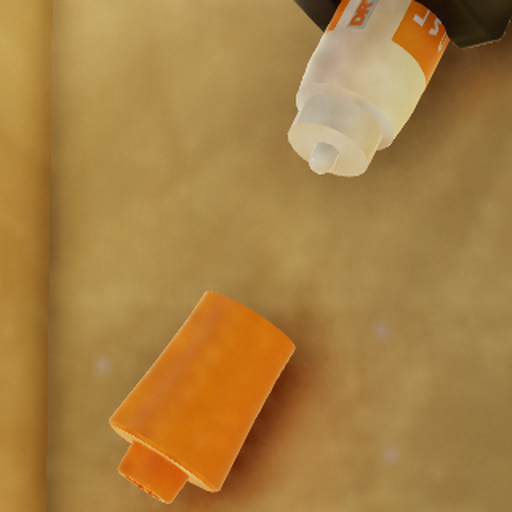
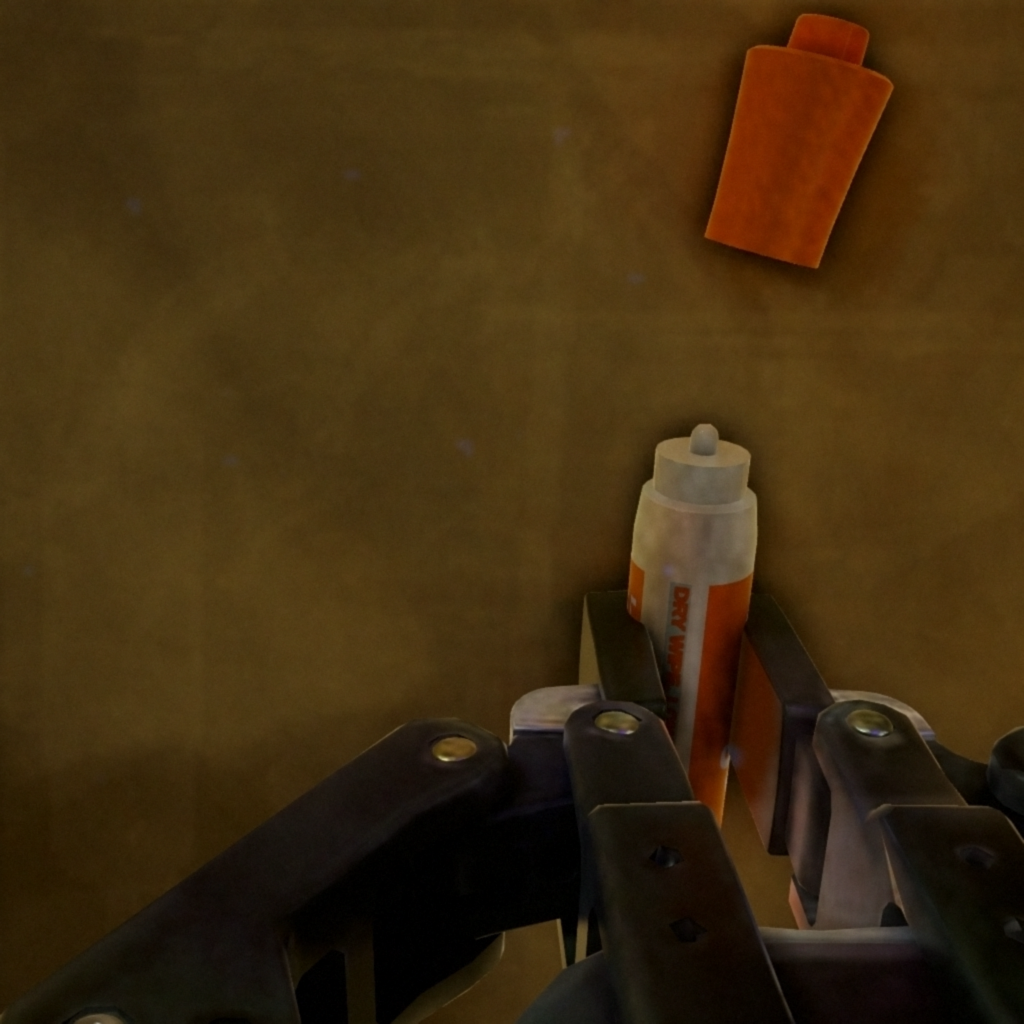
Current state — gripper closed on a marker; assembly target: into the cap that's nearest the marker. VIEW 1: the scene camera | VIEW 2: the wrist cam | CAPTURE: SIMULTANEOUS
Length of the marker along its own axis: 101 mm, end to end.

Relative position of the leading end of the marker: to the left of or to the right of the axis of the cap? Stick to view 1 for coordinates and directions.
Left
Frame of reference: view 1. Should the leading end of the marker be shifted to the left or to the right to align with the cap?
Right
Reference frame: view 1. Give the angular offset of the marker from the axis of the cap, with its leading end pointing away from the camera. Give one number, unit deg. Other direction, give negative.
-12
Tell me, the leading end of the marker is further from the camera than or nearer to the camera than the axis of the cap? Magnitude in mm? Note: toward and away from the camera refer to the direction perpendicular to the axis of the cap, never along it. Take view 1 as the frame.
4 mm nearer
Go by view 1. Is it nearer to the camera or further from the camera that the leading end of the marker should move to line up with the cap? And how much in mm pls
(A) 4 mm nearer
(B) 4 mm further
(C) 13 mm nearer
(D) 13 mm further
B
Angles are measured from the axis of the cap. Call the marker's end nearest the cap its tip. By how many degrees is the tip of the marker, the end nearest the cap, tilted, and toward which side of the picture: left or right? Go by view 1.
5° to the right
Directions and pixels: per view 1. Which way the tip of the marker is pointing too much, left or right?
It points too much to the right.
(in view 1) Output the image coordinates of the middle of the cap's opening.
[250, 320]
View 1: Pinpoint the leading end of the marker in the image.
[316, 171]
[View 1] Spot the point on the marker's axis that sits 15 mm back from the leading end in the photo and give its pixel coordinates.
[358, 91]
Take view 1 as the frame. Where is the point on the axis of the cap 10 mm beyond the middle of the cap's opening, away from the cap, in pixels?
[286, 264]
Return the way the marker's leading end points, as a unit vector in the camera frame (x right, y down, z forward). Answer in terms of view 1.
[-0.46, 0.81, -0.36]
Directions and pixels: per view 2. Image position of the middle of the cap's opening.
[760, 252]
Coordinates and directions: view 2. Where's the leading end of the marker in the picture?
[706, 424]
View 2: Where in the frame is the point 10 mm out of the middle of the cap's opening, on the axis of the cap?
[737, 325]
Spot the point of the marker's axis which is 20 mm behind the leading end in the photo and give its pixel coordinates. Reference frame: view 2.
[691, 559]
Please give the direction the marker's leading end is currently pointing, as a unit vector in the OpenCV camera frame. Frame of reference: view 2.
[0.03, -0.93, -0.38]
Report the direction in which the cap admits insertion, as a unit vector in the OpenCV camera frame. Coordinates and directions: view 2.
[0.25, -0.92, -0.31]
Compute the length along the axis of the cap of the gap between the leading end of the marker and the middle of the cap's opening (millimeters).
23
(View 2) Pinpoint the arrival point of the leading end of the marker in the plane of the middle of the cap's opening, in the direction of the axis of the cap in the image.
[761, 254]
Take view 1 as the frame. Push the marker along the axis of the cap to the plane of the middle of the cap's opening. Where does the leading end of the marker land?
[231, 302]
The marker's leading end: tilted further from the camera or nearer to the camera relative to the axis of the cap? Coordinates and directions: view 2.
Nearer
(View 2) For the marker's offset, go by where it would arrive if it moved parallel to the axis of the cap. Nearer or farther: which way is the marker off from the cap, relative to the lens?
Nearer
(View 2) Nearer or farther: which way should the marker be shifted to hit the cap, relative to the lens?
Farther
